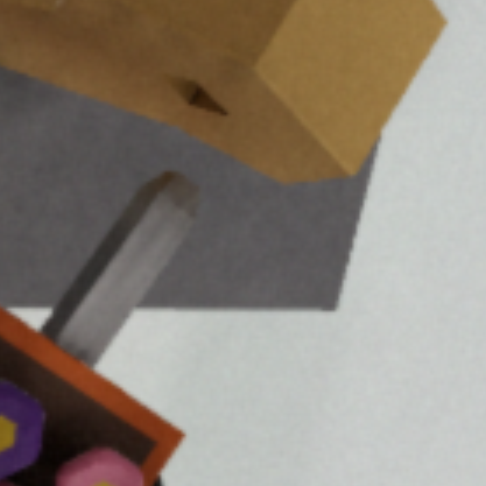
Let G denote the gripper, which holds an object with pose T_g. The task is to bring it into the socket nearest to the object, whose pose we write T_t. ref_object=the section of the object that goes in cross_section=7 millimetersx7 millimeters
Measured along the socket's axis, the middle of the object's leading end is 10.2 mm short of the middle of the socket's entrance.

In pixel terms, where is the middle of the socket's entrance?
[192, 93]
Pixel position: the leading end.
[184, 179]
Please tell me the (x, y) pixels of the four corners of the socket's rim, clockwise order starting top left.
[155, 70], [195, 81], [230, 116], [190, 105]
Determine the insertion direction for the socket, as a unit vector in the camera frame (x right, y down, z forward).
[0.52, -0.84, 0.13]
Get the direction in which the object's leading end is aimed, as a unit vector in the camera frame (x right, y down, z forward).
[0.57, -0.82, 0.12]
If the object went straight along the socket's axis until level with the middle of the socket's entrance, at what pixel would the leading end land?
[223, 117]
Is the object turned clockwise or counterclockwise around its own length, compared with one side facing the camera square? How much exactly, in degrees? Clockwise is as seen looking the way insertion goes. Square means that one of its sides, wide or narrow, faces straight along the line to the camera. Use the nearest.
Can't tell exactly from this view: probably between 39.0° clockwise and 7.0° clockwise. A closer look or another angle would help.
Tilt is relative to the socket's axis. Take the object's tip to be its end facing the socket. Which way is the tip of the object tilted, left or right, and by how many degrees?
Right, 2.8 degrees
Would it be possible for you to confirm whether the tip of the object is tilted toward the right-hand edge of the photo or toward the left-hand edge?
It is tilted toward the right-hand edge.
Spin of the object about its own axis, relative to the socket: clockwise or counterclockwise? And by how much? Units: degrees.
Hard to tell from this view: probably between 12.0° counterclockwise and 44.0° counterclockwise. A closer look or another angle would help.
